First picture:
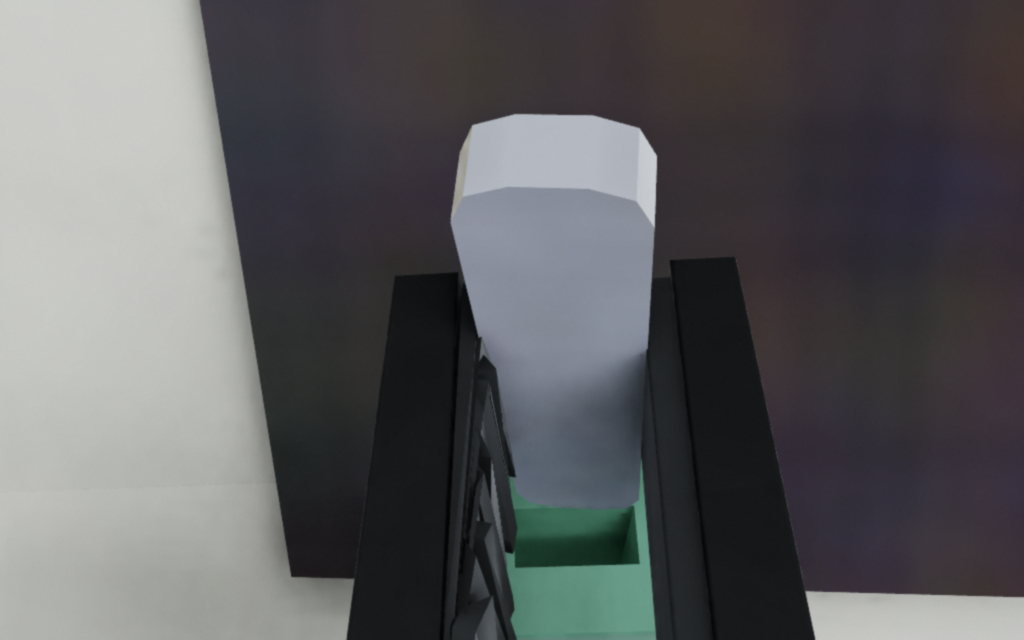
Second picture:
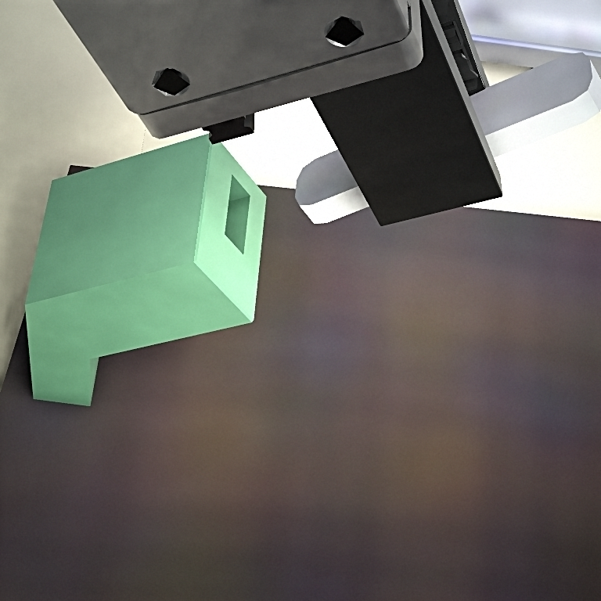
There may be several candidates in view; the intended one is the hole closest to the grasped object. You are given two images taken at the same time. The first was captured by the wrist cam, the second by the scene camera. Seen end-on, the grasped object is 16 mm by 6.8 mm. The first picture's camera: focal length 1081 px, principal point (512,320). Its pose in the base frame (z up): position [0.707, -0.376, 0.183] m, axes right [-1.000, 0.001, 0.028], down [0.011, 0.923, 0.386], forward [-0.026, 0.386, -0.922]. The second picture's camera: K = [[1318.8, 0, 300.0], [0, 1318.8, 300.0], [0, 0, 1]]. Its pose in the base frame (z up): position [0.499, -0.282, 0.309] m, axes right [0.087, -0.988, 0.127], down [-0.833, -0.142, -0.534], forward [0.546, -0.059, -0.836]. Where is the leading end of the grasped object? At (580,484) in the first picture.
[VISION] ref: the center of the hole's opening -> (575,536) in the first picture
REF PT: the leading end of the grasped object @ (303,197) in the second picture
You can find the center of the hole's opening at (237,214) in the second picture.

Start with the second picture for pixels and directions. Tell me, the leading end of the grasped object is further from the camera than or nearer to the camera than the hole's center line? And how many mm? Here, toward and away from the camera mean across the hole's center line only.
Further, 0.4 mm
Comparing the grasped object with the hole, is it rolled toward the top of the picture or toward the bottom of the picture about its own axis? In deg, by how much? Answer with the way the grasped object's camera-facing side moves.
Up, 7°
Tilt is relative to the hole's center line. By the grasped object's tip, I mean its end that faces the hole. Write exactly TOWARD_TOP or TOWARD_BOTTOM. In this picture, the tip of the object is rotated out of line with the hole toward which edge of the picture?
TOWARD_BOTTOM
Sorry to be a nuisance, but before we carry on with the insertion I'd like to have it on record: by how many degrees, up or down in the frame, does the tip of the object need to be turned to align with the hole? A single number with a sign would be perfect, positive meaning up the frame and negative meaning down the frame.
+6°
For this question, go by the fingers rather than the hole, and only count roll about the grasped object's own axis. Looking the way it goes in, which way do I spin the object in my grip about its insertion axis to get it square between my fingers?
Counterclockwise
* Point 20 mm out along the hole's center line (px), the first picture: (582,481)
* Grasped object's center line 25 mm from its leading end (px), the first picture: (573,412)
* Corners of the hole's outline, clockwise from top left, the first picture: (513,509), (634,505), (639,564), (515,567)
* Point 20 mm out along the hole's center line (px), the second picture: (309,195)
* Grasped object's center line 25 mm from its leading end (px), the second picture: (394,160)
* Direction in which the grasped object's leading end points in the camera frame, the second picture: [-0.85, 0.31, 0.42]
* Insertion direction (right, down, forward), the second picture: [-0.89, 0.20, 0.42]
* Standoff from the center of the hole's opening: 18.0 mm
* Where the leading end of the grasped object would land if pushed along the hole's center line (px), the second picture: (238,214)
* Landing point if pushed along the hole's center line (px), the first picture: (574,533)
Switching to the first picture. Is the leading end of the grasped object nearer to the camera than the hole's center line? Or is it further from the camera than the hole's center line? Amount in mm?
Further, 0.4 mm
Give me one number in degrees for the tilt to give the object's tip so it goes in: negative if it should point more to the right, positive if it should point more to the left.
+4°
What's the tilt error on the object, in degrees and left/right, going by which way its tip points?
4° right
